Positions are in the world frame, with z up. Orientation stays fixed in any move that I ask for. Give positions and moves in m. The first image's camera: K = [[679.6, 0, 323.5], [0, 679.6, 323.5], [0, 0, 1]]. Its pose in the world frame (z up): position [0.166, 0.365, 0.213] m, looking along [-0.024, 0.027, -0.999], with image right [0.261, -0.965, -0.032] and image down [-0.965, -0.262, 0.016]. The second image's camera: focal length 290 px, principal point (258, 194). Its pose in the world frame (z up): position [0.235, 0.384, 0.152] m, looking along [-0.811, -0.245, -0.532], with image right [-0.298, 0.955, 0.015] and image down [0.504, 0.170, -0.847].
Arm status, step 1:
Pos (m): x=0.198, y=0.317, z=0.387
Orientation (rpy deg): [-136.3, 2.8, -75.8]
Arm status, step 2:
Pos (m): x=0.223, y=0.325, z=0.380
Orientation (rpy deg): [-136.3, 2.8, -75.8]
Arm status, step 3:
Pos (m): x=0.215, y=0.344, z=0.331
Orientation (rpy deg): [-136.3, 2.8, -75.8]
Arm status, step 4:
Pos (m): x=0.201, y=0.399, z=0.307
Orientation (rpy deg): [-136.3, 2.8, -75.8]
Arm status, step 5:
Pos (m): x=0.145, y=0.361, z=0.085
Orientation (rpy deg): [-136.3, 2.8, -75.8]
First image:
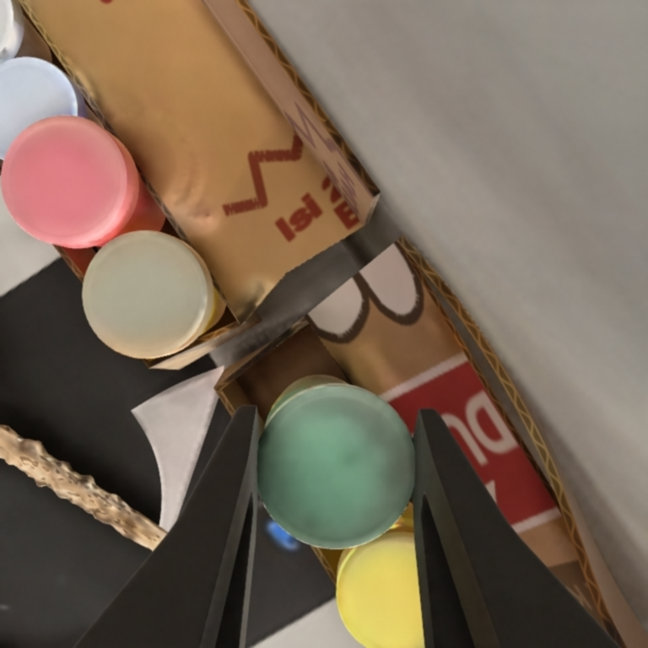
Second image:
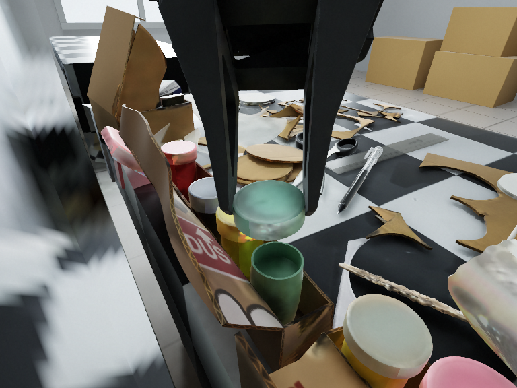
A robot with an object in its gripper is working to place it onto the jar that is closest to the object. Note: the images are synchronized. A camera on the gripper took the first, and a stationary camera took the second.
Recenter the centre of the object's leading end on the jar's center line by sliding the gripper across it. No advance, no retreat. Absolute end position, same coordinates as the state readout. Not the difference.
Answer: x=0.143, y=0.365, z=0.085

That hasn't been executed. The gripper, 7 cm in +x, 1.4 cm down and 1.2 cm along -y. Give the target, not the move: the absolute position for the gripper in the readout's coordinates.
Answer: x=0.215, y=0.349, z=0.071

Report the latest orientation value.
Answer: [-136.3, 2.8, -75.8]

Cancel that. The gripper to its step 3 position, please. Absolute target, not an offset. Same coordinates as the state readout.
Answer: x=0.215, y=0.344, z=0.331
